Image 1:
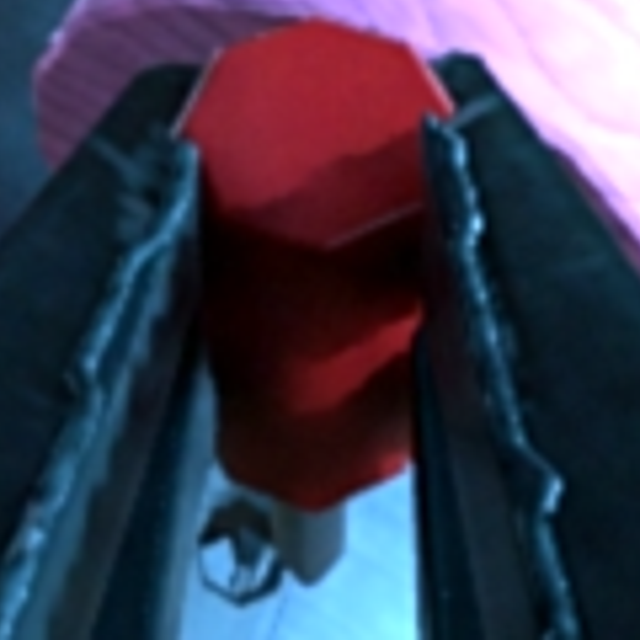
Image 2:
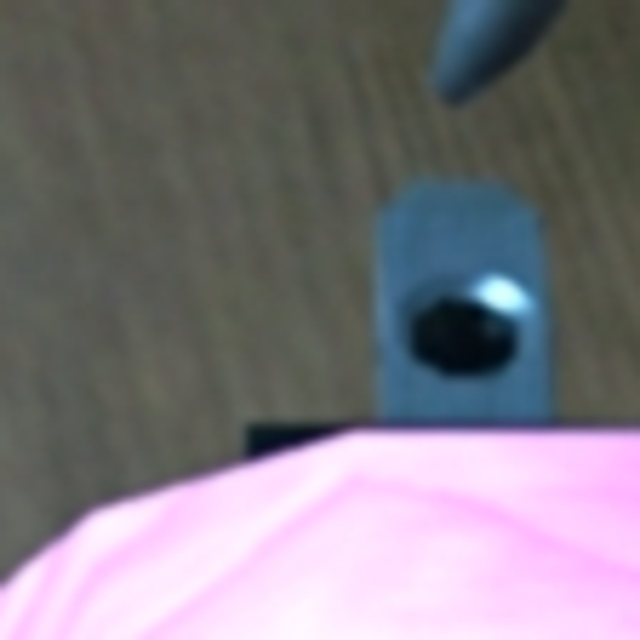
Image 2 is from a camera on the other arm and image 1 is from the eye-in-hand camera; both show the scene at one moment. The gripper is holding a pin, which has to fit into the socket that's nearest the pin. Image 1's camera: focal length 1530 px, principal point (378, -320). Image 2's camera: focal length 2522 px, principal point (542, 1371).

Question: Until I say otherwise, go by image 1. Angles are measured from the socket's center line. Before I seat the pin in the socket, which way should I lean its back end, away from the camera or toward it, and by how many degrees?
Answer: Away from the camera, by 19 degrees.
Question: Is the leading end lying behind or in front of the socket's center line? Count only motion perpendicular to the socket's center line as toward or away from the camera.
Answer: in front
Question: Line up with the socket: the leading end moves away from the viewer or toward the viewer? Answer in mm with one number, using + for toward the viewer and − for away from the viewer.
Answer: -2
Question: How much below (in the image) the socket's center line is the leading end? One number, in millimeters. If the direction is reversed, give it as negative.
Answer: 4
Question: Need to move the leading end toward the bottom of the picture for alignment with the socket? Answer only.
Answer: no
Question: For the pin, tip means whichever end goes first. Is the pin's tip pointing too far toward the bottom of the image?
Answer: Yes
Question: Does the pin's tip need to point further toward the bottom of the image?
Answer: No
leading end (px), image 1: (309, 571)
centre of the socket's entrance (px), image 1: (242, 542)
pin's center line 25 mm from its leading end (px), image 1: (312, 410)
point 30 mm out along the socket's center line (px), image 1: (412, 467)
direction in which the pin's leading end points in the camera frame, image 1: [-0.04, 0.79, 0.61]
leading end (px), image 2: (446, 92)
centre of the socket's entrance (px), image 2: (465, 326)
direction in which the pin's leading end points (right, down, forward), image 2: [-0.52, 0.33, 0.79]
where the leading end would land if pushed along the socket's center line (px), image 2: (443, 279)
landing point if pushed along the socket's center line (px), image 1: (236, 599)
